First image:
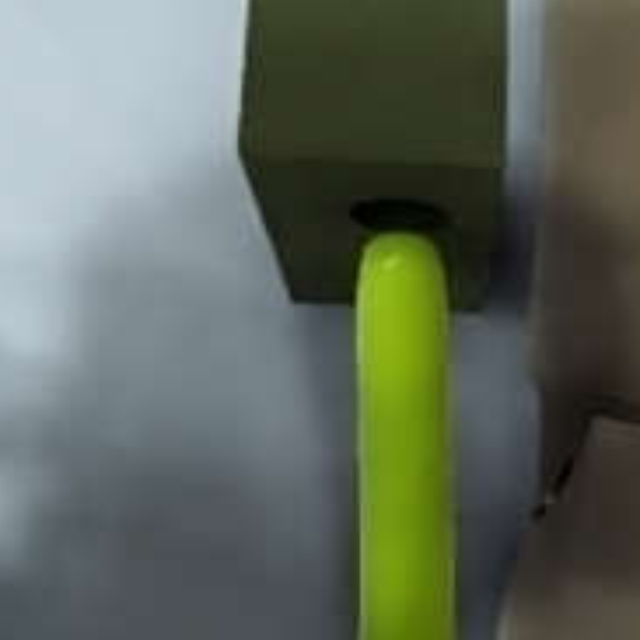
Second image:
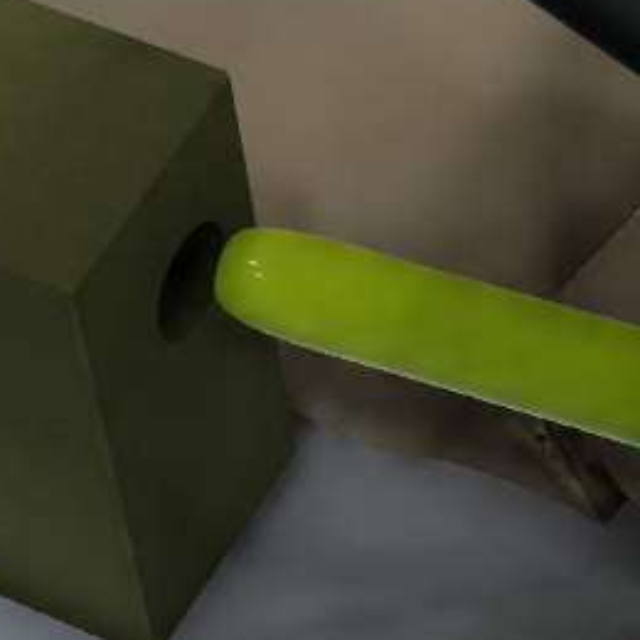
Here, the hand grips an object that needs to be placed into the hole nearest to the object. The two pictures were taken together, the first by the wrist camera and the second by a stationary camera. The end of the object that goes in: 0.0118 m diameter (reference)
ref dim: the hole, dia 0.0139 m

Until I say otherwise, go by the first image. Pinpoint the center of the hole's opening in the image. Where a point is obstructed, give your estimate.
x=399, y=216
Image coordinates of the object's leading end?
x=400, y=240
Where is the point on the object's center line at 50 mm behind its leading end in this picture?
x=408, y=617
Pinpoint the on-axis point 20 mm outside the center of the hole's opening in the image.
x=391, y=356
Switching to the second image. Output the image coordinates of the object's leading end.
x=228, y=266
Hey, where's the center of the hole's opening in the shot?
x=191, y=281
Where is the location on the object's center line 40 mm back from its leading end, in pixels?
x=575, y=367
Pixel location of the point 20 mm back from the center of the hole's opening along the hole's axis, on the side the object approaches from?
x=352, y=343
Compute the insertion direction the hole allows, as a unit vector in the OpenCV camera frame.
[-0.84, -0.32, 0.43]
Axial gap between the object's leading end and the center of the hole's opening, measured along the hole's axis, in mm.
5.1 mm
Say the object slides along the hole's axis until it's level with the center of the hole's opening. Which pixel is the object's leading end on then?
x=187, y=251
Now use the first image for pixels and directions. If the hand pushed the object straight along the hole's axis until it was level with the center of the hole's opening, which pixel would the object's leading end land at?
x=401, y=204
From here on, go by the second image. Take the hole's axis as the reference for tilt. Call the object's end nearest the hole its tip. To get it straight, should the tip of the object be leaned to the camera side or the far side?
Lean it 2° to the far side.
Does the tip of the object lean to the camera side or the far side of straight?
It leans to the camera side, by 2°.
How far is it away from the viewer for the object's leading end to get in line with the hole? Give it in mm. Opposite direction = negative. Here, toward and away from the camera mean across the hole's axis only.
3.8
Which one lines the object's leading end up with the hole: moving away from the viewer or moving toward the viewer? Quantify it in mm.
away, 3.8 mm
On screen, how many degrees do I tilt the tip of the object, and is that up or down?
5°, up
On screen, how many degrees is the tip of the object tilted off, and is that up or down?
5°, down
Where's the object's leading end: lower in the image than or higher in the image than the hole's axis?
higher
